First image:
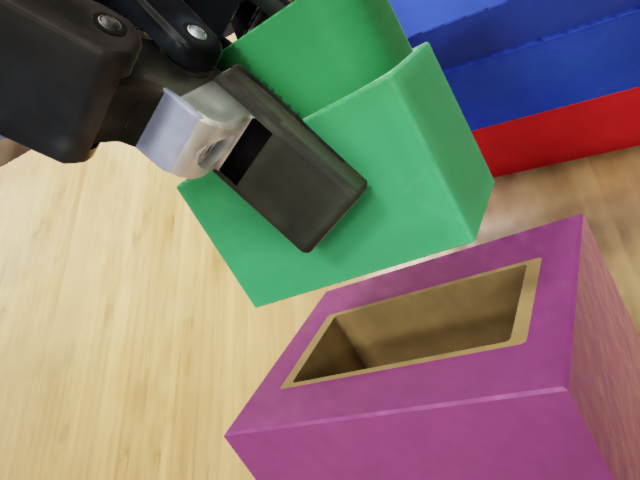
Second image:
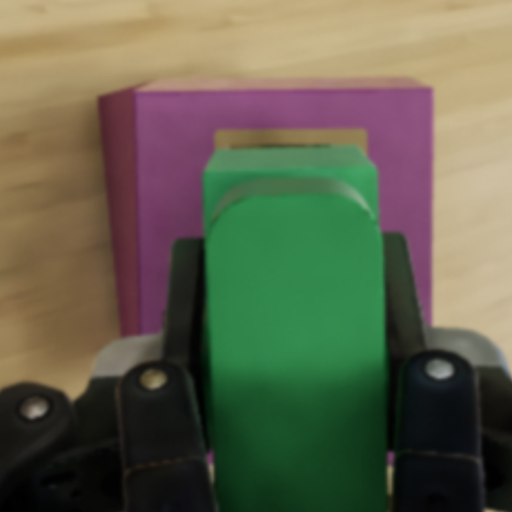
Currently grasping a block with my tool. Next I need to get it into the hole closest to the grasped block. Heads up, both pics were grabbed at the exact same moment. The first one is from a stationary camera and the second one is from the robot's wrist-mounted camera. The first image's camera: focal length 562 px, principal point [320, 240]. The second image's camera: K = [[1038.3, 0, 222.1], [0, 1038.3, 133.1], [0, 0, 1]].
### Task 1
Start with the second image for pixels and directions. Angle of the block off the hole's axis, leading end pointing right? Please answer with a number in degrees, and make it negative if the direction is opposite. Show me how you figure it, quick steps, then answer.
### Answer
Leading end at [290, 292]
50 mm back along its center line: [296, 364]
If it were straight, that would be at [293, 369]
The difference has a component of 2.6 px right
At about 5.98 px/mm, that's 2.6 / 5.98 = 0.4 mm
Its rear end leans asin(0.4 / 50) = 0° that way
Answer: 0
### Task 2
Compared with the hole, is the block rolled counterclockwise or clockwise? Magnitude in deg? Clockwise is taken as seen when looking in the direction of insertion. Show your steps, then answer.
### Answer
Across its leading end, its midline runs from [218, 294] to [363, 290]
Matched to the hole, that would run from [218, 292] to [363, 292]
So it's rolled about 1° counterclockwise
Answer: Counterclockwise, 1 degree
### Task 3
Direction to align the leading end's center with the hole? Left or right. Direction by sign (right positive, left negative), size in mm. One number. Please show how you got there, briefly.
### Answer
Leading end at [290, 292], hole at [291, 277]
Gap along the axis ≈ 24.7 mm
Pushed straight in, it lands at [289, 265]
Its miss has a component of 1.9 px left
Scale that way ≈ 4.19 px/mm
Offset = 1.9 / 4.19 = 0.5 mm
Answer: 0.5
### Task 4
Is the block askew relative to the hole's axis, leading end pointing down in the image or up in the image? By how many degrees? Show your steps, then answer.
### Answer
Leading end at [290, 292]
50 mm back along its center line: [296, 364]
If it were straight, that would be at [293, 369]
The difference has a component of 5.4 px up in the image
At about 5.79 px/mm, that's 5.4 / 5.79 = 0.9 mm
Its rear end leans asin(0.9 / 50) = 1° that way, so its leading end points down in the image
Answer: Down, 1 degree
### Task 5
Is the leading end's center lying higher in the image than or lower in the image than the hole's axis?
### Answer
Higher
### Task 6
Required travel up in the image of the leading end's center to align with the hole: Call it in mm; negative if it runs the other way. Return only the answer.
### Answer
-2.9
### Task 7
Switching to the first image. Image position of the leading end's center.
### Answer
[370, 247]
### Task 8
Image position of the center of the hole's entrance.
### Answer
[404, 325]
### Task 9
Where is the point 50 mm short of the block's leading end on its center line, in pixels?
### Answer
[270, 70]
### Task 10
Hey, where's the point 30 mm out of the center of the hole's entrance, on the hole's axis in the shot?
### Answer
[350, 233]
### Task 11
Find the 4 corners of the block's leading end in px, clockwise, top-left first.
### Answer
[301, 250], [495, 180], [475, 241], [253, 308]
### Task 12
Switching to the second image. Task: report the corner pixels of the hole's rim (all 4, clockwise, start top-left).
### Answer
[222, 145], [358, 144], [359, 406], [226, 406]
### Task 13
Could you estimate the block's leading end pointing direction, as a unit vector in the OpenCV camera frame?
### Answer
[0.05, -0.09, 0.99]
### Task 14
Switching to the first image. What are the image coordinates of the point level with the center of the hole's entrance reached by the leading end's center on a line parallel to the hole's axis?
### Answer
[414, 322]
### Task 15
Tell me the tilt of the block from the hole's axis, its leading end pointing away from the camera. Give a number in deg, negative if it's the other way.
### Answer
1
